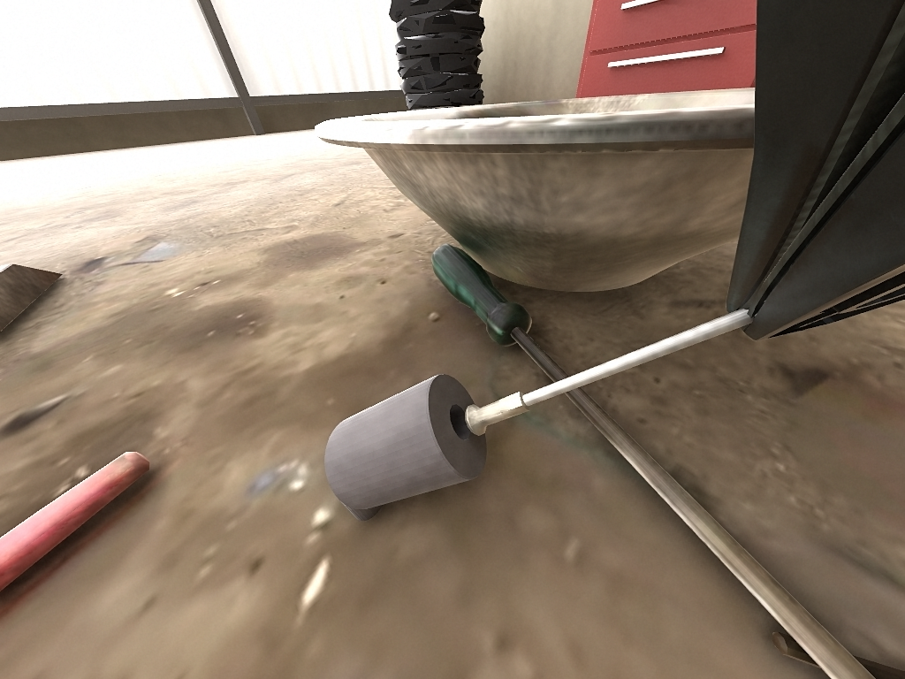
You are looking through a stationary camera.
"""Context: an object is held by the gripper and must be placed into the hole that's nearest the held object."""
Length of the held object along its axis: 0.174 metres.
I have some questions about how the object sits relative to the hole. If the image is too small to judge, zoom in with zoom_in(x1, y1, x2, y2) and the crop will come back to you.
zoom_in(420, 330, 570, 480)
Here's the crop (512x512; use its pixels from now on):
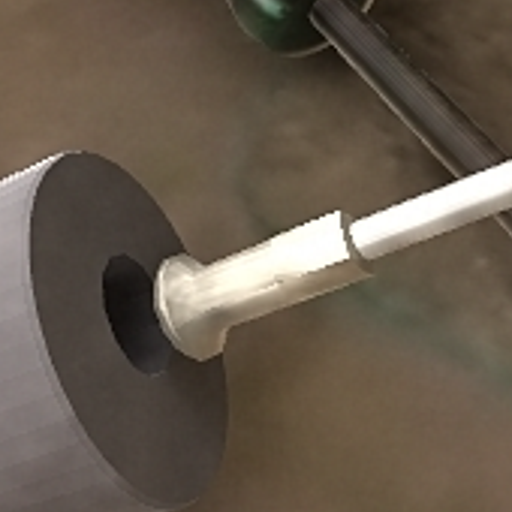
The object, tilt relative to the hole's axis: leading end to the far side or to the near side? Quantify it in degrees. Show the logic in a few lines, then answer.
Leading end at (174, 312)
20 mm back along its center line: (377, 234)
If it were straight, that would be at (384, 233)
The difference has a component of 6.3 px to the near side
At about 2.84 px/mm, that's 6.3 / 2.84 = 2.2 mm
Its tail end leans asin(2.2 / 20) = 6° that way, so its leading end points to the far side
Answer: far side, 6 deg
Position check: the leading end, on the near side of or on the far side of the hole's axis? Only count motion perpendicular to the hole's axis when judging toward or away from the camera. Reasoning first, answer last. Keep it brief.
Leading end at (174, 312), hole at (137, 313)
Gap along the axis ≈ 1.3 mm
Pushed straight in, it lands at (161, 317)
Its miss has a component of 20.8 px to the far side
Scale that way ≈ 5.26 px/mm
Offset = 20.8 / 5.26 = 4.0 mm
Answer: far side
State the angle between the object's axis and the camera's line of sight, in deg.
58 deg
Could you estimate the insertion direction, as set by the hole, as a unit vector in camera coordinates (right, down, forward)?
[-0.82, 0.43, 0.38]
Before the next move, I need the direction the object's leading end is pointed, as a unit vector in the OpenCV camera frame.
[-0.76, 0.45, 0.47]
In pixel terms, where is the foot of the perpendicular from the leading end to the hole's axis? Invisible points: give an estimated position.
(151, 308)
